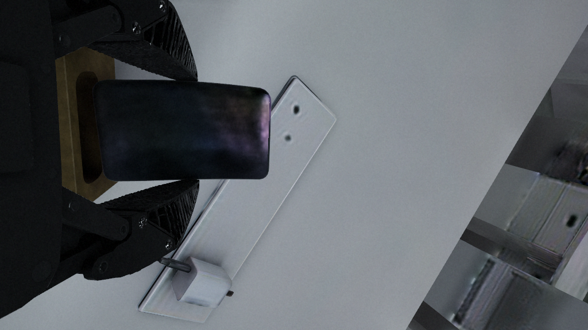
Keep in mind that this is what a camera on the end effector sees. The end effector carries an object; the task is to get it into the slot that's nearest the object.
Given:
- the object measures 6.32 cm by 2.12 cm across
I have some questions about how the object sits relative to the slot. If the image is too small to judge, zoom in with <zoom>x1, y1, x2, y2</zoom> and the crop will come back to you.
<zoom>0, 0, 300, 300</zoom>
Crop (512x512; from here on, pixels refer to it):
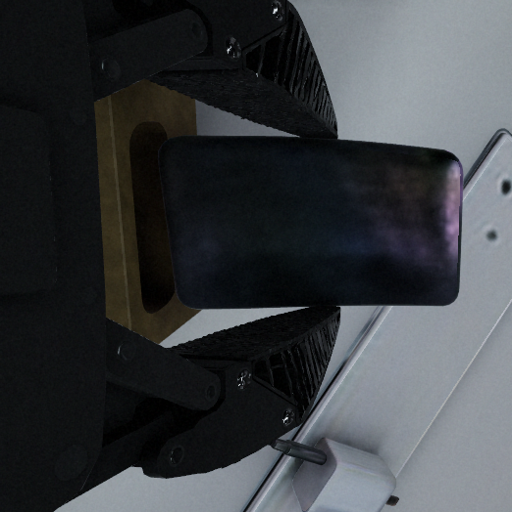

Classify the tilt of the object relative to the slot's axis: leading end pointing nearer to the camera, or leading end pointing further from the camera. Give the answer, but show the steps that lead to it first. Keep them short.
If it were straight, the object would be seen about 65° from end-on
It's seen about 69° from end-on
Its rear end leans 69 - 65 = 4° further from the camera, so its leading end points nearer to the camera
Answer: Nearer

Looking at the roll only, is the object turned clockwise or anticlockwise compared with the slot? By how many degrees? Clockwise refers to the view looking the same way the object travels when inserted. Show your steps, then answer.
Across its leading end, its midline runs from (160, 143) to (177, 293)
Matched to the slot, that would run from (159, 143) to (177, 293)
So it's rolled about 1° clockwise
Answer: 1° clockwise

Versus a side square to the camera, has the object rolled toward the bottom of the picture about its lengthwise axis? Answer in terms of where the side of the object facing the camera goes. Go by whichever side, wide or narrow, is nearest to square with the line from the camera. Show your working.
Across its leading end, its midline runs from (160, 143) to (177, 293)
Square to the camera, that would run from (165, 144) to (172, 296)
So it's rolled about 10° toward the bottom of the picture
Answer: Yes

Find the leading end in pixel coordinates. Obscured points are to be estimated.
(169, 221)

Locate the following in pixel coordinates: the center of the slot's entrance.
(155, 219)

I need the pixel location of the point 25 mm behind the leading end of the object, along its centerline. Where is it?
(244, 223)

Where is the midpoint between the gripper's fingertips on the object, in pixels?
(334, 224)

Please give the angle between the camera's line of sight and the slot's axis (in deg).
64

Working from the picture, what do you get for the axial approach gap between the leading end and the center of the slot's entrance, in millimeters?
4.5

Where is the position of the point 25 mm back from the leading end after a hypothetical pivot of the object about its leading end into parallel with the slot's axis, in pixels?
(243, 227)

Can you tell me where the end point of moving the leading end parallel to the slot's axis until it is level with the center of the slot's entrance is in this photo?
(155, 220)
